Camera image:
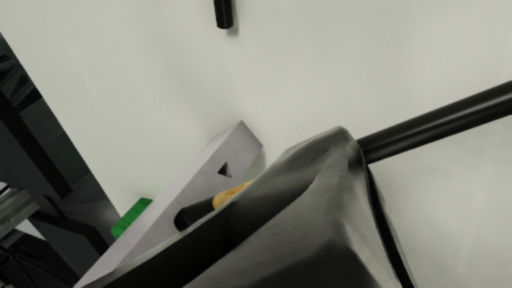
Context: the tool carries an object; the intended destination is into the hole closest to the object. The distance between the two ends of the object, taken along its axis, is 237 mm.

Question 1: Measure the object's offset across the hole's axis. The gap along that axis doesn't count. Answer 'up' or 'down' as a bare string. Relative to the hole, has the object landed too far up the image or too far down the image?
up
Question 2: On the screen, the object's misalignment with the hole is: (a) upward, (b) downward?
(a) upward
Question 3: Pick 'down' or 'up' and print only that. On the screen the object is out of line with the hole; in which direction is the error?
up
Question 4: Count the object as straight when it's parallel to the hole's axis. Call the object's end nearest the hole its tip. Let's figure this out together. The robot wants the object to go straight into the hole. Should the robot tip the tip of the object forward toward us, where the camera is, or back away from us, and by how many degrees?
Back away from us, 10 degrees.
